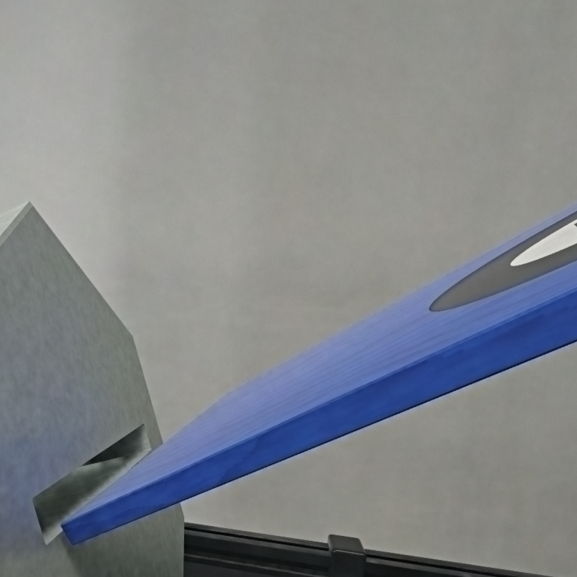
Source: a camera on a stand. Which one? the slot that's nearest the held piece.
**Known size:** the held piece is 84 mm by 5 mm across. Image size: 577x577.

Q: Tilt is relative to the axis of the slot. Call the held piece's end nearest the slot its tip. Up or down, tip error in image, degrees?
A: Down 10°
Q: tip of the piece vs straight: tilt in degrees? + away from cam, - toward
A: +25°
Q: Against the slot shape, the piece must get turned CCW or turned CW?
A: CW
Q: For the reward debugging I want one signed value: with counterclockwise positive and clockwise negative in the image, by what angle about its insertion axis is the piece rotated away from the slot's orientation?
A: 5°
